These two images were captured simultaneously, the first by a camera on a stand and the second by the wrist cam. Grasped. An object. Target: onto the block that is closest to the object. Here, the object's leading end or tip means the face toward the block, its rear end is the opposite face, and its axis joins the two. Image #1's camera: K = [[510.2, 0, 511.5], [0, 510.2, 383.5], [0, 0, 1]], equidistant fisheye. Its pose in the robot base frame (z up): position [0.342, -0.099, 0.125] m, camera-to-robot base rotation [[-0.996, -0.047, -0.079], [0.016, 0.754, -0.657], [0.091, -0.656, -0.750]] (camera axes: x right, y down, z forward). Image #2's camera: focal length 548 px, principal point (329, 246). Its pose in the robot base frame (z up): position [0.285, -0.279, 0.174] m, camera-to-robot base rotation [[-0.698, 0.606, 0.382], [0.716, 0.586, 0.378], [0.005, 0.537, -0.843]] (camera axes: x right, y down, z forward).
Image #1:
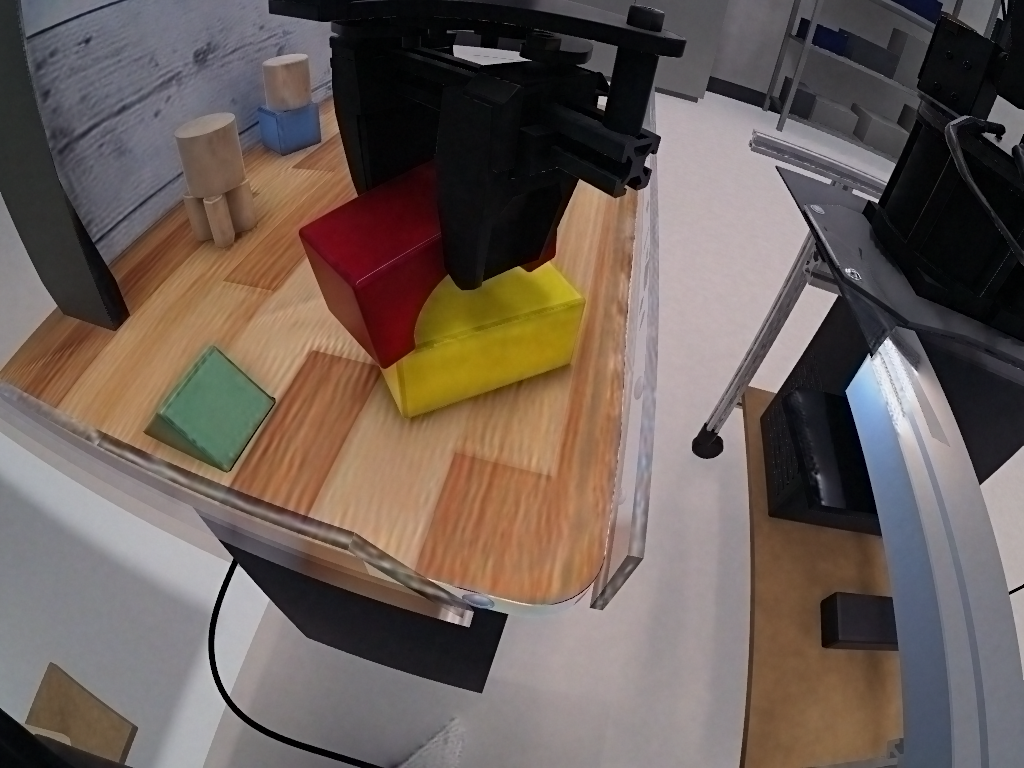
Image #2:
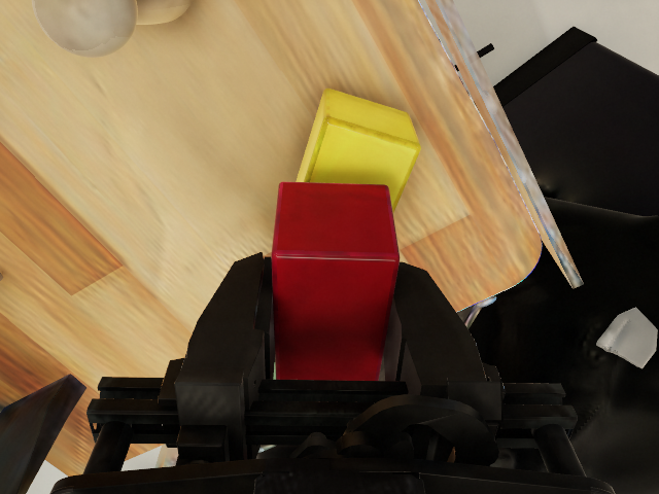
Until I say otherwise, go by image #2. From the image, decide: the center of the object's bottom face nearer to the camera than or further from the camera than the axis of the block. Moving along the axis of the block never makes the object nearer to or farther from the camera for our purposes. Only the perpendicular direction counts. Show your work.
Image #2: leading end at (329, 263), block at (341, 222)
Image #1: leading end at (444, 281), block at (477, 293)
Let g be the gap along the axis, d the offset away from image #2's camera, and s the offset to the right in image #2
s ≈ -3.9 mm
In image #2 it looks 12.1 mm out along the axis: 0.5 g + 0.87 d + 0.02 s = 12.1
In image #1 it looks 2.8 mm out along the axis: 0.78 g - 0.45 d - 0.43 s = 2.8
Solving: g = 7.1 mm, d = 9.9 mm
So: further

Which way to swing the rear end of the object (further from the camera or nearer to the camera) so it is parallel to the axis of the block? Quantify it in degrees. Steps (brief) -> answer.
If it were straight, the object would be seen about 34° from end-on
It's seen about 43° from end-on
Its rear end leans 43 - 34 = 9° further from the camera, so its leading end points nearer to the camera
So: nearer, 9 degrees

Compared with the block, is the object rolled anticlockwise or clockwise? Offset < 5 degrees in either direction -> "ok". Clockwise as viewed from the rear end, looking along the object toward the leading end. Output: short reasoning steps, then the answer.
Across its leading end, its midline runs from (280, 262) to (377, 264)
Matched to the block, that would run from (281, 252) to (374, 273)
So it's rolled about 15° anticlockwise
So: anticlockwise
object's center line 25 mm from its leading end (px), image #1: (432, 210)
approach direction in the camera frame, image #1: [-0.09, 0.66, 0.75]
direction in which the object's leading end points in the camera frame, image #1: [0.02, 0.57, 0.82]
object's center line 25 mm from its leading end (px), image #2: (330, 326)
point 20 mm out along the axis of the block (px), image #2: (342, 259)
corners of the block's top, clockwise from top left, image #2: (324, 116), (424, 146), (354, 308), (270, 287)
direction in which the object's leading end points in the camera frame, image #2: [-0.01, -0.66, 0.75]
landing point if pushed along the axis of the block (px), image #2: (329, 250)
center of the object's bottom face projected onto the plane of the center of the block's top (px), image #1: (444, 301)

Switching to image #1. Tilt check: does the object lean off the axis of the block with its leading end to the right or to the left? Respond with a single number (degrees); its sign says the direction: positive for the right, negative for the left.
7

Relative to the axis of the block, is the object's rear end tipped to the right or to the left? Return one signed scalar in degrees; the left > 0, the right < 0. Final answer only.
7
